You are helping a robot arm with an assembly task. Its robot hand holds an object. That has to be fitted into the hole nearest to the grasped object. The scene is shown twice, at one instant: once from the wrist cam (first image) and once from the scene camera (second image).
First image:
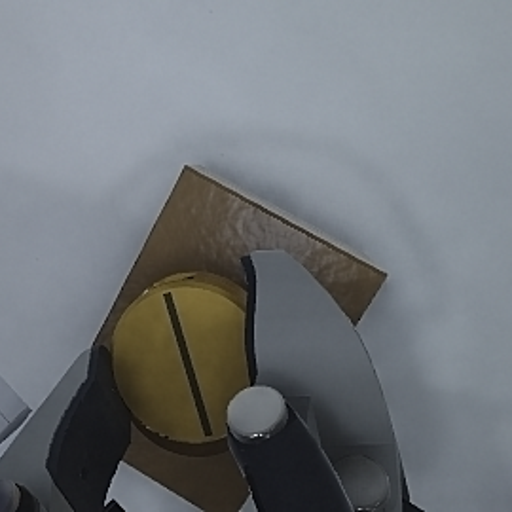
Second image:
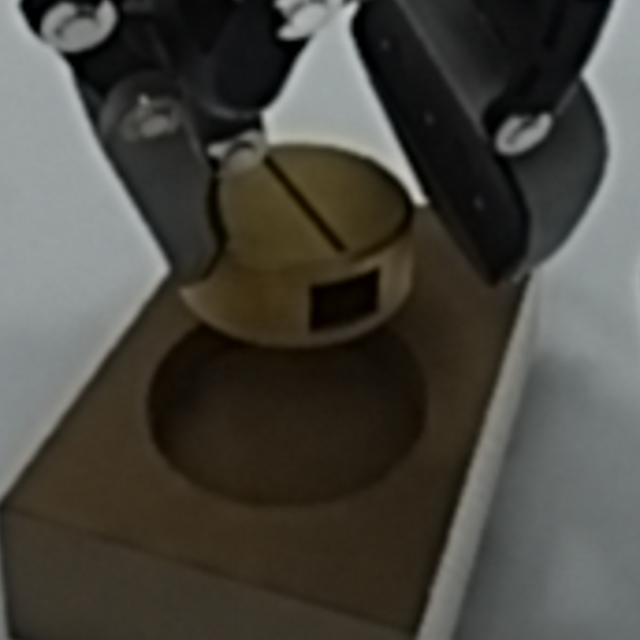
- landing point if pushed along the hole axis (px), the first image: (201, 330)
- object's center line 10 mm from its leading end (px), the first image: (191, 355)
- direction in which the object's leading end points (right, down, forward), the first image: [0.12, -0.04, 0.99]
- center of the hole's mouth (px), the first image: (190, 385)
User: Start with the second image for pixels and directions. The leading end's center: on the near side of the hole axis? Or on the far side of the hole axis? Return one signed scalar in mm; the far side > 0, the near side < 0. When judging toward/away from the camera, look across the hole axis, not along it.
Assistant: 17.9
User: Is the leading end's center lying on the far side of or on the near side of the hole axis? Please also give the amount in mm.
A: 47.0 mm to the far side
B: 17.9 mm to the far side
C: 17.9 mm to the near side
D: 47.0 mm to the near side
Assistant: B
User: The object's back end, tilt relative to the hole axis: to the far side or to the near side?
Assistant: far side
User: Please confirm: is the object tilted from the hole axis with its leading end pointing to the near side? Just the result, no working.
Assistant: yes
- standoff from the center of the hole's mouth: 8.7 mm
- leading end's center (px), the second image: (295, 277)
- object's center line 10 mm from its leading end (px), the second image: (296, 227)
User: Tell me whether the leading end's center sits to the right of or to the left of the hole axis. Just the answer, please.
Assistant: right
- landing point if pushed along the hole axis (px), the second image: (295, 317)
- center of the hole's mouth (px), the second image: (288, 392)
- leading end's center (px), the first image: (196, 341)
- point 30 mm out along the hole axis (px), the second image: (289, 240)
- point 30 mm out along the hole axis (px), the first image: (169, 449)
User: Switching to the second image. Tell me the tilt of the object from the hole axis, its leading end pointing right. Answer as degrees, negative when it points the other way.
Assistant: -1
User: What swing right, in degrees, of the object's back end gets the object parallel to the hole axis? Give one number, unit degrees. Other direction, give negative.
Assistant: -1
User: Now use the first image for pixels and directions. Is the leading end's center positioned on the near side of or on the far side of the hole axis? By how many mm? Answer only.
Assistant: near side, 17.7 mm
